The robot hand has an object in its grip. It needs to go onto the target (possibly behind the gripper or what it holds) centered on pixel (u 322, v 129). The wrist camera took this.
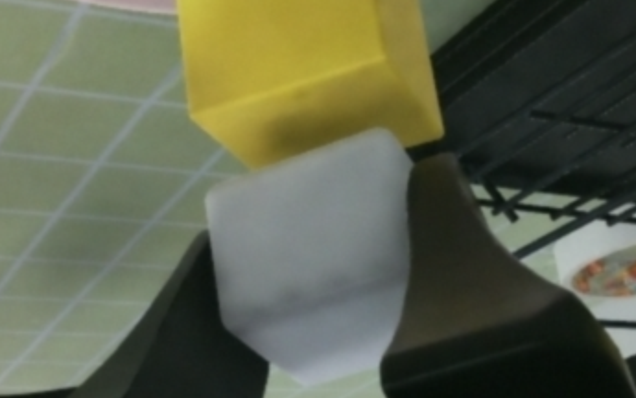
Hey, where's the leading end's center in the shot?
(328, 194)
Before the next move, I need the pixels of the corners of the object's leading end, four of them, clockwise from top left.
(200, 183), (384, 117), (446, 203), (281, 257)
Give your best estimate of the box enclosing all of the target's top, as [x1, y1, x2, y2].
[186, 58, 446, 188]
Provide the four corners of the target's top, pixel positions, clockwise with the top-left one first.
(186, 120), (386, 58), (446, 139), (269, 188)
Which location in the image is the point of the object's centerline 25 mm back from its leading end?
(353, 327)
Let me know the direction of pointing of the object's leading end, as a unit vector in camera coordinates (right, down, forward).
[-0.14, -0.87, 0.47]
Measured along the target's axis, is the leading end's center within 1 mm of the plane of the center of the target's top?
no
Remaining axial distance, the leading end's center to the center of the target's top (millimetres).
9.2 mm
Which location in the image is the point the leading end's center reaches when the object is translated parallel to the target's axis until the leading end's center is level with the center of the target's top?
(321, 145)
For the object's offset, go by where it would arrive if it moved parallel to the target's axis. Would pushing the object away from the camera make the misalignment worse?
Yes
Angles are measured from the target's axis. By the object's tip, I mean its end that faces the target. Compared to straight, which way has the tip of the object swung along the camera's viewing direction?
Away from the camera
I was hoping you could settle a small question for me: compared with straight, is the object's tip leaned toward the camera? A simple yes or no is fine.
No
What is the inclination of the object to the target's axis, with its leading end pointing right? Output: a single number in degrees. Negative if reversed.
-2
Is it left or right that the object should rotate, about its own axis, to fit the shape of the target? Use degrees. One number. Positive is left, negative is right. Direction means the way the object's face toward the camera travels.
0
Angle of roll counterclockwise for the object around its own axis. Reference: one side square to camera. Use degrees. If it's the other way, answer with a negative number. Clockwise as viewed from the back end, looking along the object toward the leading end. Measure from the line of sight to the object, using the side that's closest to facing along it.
+16
